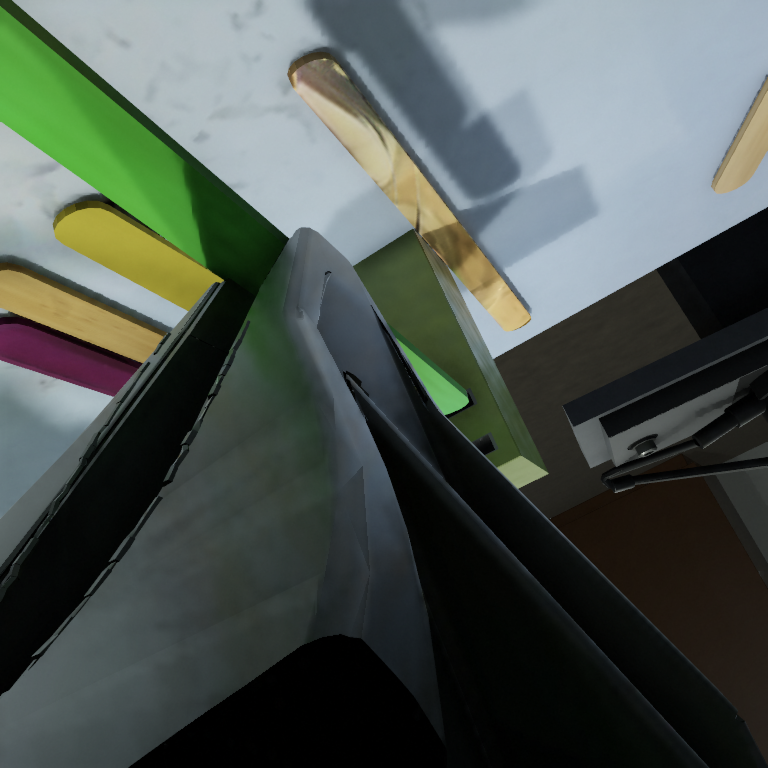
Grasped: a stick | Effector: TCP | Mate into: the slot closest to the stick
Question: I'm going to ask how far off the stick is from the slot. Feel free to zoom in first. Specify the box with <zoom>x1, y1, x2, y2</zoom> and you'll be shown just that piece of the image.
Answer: <zoom>380, 340, 540, 500</zoom>
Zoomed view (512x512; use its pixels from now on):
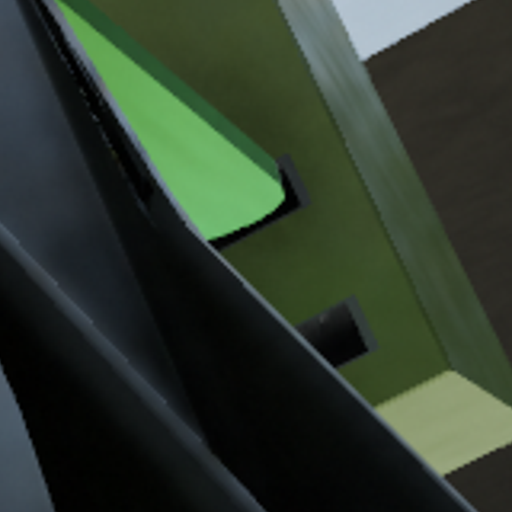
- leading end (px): [219, 223]
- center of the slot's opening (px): [203, 230]
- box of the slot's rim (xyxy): [108, 159, 301, 299]
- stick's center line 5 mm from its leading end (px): [190, 200]
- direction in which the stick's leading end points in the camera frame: [0.44, 0.32, 0.84]
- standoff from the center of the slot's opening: 4 mm
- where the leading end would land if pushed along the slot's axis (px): [242, 238]
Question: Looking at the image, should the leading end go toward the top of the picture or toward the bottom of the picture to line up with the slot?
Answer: up
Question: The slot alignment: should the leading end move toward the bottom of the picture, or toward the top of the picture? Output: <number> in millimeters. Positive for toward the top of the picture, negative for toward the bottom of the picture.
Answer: 1
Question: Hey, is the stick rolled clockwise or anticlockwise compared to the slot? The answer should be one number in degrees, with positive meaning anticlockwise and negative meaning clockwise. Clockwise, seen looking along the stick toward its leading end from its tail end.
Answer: -9.8
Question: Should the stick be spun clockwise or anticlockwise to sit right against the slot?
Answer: anticlockwise
